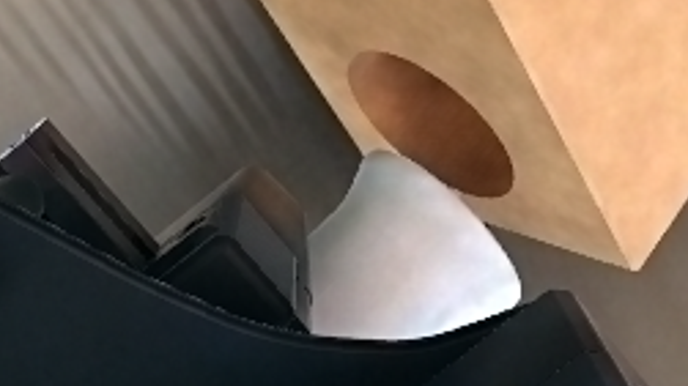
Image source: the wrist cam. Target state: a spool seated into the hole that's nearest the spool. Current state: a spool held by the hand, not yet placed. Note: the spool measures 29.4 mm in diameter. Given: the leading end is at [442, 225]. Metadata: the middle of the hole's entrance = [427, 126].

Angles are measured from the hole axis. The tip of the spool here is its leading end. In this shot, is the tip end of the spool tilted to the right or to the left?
It's tilted to the right.
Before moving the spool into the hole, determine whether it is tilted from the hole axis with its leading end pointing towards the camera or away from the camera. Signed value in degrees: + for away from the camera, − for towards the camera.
-4
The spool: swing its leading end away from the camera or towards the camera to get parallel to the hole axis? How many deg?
away, 4 degrees
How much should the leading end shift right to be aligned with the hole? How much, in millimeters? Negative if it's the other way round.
-10.6
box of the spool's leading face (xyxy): [368, 147, 522, 301]
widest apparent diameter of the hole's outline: 206 px
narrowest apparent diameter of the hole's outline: 83 px
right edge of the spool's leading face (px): [517, 300]
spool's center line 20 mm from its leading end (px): [342, 326]
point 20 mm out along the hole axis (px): [342, 227]
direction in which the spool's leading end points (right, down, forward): [0.69, -0.63, 0.35]
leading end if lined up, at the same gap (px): [385, 177]
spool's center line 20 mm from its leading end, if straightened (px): [355, 335]
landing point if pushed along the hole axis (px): [483, 173]
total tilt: 7 degrees
